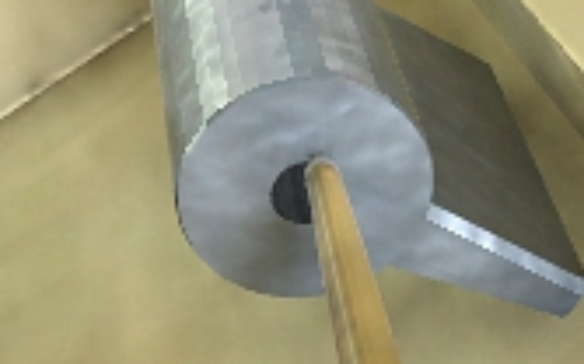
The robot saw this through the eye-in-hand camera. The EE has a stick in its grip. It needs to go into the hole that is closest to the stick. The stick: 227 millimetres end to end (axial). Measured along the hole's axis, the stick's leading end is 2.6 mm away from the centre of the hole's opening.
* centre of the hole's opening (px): (306, 193)
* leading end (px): (321, 171)
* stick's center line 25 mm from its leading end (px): (359, 325)
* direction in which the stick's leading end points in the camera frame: [-0.09, -0.45, 0.89]
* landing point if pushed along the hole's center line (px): (317, 157)
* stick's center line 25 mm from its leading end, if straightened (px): (362, 329)
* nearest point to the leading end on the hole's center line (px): (309, 207)
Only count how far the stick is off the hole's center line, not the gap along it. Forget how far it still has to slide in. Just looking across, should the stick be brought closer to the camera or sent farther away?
farther away
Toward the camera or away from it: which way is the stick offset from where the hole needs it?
Toward
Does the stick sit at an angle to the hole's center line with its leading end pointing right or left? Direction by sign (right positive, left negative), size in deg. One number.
0.5
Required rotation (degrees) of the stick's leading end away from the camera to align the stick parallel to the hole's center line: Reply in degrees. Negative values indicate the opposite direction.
-1.1
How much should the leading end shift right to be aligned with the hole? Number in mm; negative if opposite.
-2
